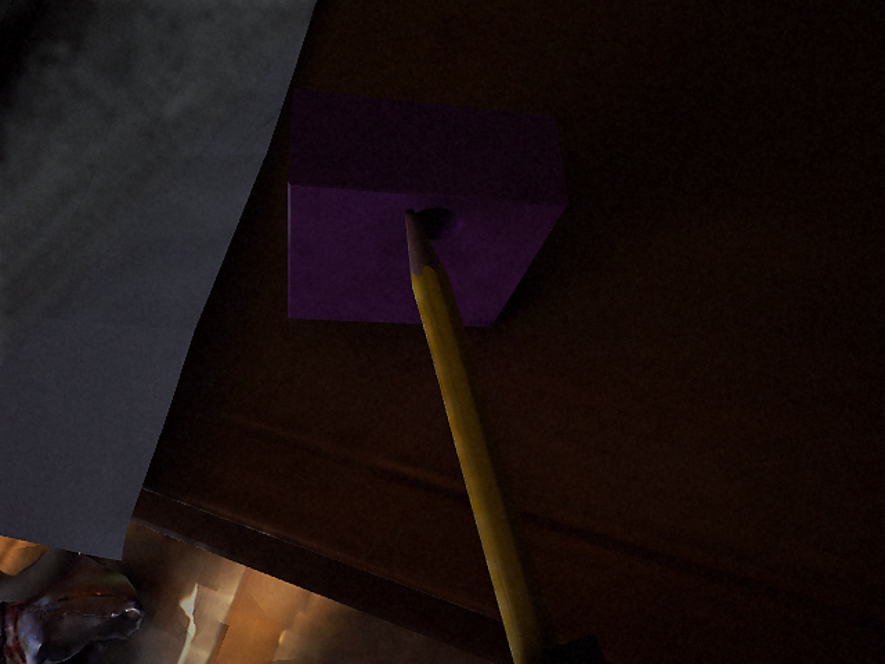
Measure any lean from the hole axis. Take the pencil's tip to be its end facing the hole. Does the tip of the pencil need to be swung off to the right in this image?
Yes.
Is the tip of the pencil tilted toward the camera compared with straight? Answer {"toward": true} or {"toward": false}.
{"toward": false}
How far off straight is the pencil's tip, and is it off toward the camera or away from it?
3°, away from the camera
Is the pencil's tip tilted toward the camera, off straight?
No.
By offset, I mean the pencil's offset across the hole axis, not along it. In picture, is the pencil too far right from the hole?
No
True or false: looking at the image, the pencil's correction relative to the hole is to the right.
True
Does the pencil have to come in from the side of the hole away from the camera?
No
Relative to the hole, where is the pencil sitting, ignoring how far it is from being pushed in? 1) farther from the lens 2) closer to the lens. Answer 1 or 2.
2
